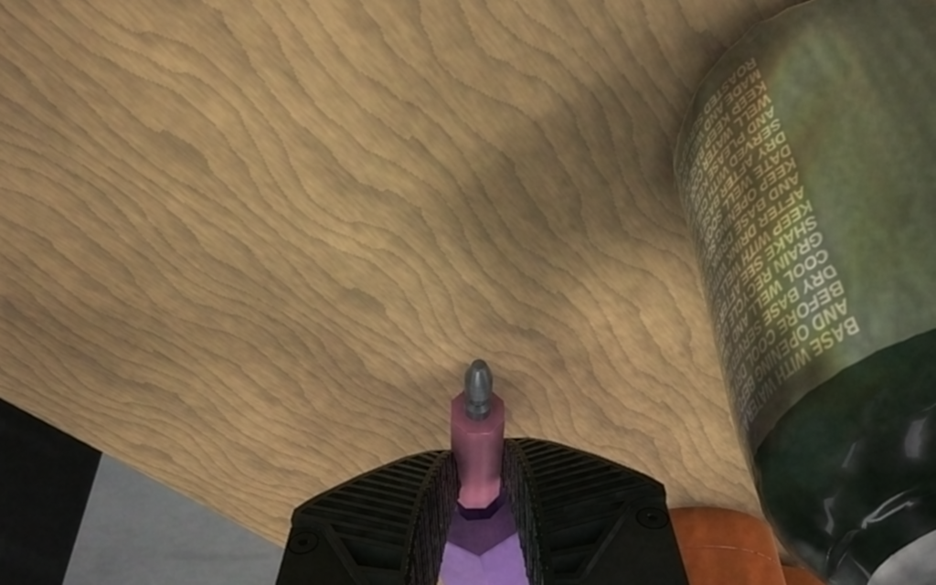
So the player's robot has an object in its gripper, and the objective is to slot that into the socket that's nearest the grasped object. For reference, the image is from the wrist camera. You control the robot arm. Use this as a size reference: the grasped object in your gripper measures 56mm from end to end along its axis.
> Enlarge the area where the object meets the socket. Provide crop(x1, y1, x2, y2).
crop(400, 360, 590, 550)
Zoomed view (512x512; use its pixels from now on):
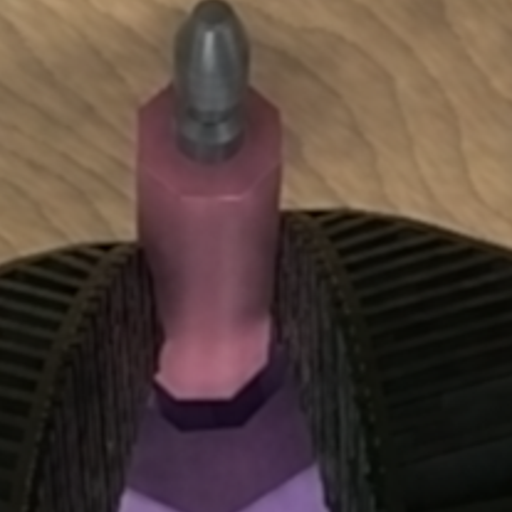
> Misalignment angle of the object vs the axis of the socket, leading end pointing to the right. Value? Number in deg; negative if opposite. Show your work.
Leading end at (202, 340)
50 mm back along its center line: (211, 55)
If it were straight, that would be at (112, 32)
The difference has a component of 88.1 px to the right
At about 12.78 px/mm, that's 88.1 / 12.78 = 6.9 mm
Its back end leans asin(6.9 / 50) = 8° that way, so its leading end points to the left
So: -8
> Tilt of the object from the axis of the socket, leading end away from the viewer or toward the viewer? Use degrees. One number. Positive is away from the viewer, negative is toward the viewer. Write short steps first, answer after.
If it were straight, the object would be seen about 30° from end-on
It's seen about 26° from end-on
Its back end leans 30 - 26 = 4° toward the viewer, so its leading end points away from the viewer
So: 4
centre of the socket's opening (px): (209, 363)
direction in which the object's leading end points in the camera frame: [-0.01, 0.62, 0.78]
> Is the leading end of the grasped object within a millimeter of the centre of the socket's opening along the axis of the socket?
no
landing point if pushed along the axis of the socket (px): (208, 360)
